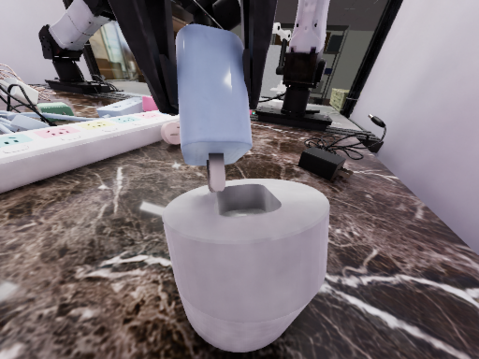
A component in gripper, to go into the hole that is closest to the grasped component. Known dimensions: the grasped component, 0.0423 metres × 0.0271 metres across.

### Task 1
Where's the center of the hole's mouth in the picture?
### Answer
(243, 195)
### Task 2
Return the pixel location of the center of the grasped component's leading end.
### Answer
(216, 191)
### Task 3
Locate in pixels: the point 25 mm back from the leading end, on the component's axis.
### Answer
(213, 138)
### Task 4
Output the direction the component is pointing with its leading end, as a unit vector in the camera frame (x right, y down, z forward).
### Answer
[0.08, 0.99, -0.09]
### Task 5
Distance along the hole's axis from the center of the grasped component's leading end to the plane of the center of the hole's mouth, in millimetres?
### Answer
6.0 mm
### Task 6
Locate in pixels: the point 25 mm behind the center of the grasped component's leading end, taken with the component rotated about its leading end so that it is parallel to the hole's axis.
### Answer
(209, 134)
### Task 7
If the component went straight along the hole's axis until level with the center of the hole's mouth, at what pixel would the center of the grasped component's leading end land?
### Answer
(218, 204)
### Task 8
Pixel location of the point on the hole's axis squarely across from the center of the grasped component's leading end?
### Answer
(242, 184)
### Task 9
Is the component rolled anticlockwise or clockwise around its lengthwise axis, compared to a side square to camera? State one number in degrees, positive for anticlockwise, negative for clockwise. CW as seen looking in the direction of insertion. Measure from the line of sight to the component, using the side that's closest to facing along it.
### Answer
+8
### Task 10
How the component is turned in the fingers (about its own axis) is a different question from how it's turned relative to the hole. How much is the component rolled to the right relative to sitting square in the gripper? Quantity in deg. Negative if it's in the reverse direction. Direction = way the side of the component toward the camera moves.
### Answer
+14
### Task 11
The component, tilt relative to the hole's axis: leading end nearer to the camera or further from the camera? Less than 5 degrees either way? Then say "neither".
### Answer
Nearer
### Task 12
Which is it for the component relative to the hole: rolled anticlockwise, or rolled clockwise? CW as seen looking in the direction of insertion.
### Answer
Anticlockwise
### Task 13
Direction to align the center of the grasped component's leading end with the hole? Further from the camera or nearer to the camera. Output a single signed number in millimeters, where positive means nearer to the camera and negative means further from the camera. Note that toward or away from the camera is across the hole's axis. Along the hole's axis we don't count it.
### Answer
-7.7
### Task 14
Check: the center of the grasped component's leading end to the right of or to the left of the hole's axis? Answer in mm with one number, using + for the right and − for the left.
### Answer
-12.8
